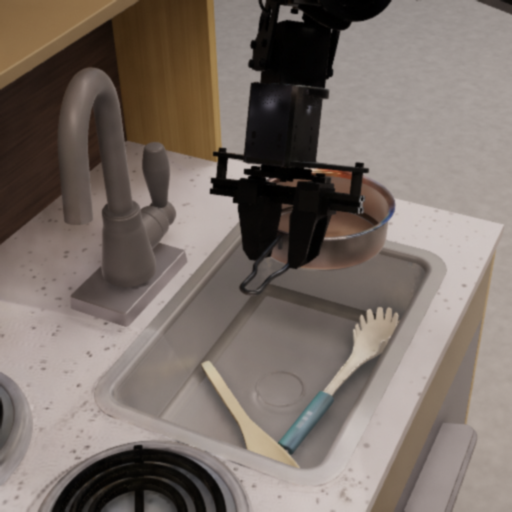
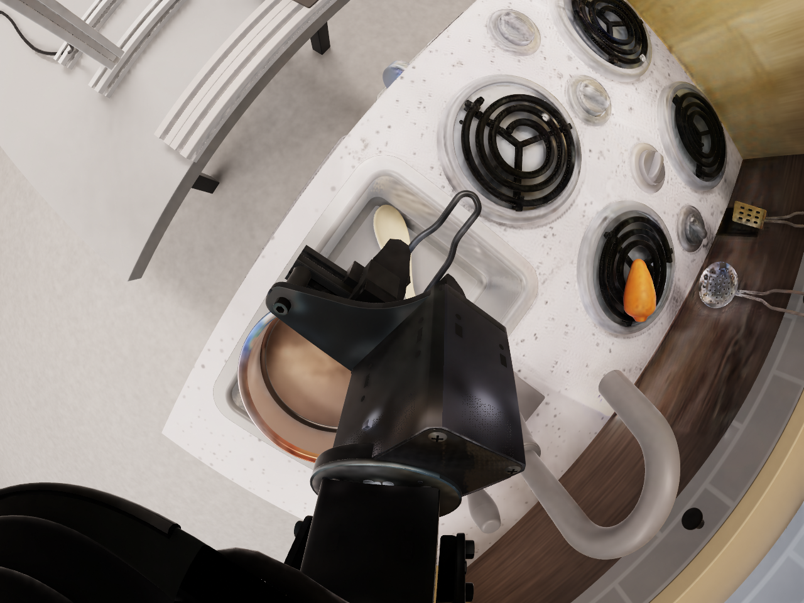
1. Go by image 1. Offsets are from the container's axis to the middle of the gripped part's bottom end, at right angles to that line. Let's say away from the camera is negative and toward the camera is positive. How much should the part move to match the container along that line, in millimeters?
-10.8 mm
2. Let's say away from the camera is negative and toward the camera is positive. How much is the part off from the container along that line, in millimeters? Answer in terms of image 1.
+10.8 mm
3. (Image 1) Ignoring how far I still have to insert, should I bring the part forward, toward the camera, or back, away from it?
I should bring it back.
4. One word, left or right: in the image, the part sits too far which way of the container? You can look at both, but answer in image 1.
right
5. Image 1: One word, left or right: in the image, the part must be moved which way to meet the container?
left
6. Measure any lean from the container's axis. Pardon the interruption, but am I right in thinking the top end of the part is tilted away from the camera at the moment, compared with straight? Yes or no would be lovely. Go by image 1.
Yes
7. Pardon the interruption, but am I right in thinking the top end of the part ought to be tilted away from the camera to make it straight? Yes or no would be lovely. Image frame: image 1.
No
